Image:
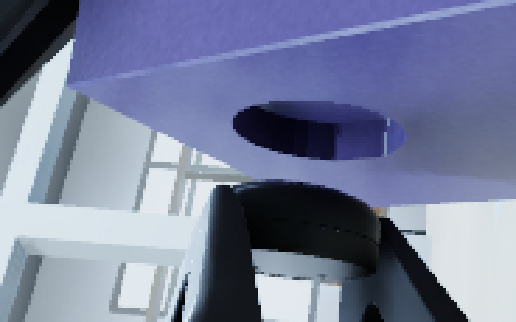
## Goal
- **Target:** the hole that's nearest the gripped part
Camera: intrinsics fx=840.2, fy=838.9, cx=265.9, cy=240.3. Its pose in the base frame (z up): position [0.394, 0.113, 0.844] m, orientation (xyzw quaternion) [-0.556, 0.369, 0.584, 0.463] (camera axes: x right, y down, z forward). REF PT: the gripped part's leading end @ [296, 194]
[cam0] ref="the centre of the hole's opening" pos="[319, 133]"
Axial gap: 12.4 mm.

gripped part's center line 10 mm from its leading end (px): [289, 251]
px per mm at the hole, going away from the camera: 1.9
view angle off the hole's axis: 71 degrees
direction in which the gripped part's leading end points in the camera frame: [0.12, -0.98, 0.18]
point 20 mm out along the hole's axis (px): [308, 243]
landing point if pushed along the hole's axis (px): [303, 125]

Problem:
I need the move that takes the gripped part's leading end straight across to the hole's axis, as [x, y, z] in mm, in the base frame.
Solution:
[-1.6, 2.9, -2.7]

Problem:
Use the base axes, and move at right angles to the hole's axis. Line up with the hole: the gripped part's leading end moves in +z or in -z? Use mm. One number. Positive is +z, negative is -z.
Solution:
-2.7

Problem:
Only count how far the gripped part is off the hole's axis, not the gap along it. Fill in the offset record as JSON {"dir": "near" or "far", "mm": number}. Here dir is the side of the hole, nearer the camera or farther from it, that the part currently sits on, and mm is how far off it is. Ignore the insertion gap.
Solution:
{"dir": "near", "mm": 3.1}

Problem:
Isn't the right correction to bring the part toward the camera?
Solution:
No

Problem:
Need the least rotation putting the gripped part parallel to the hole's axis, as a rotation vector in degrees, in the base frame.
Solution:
[0, -1, 1]

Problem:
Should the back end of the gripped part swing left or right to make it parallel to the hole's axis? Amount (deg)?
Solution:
right, 1 degree
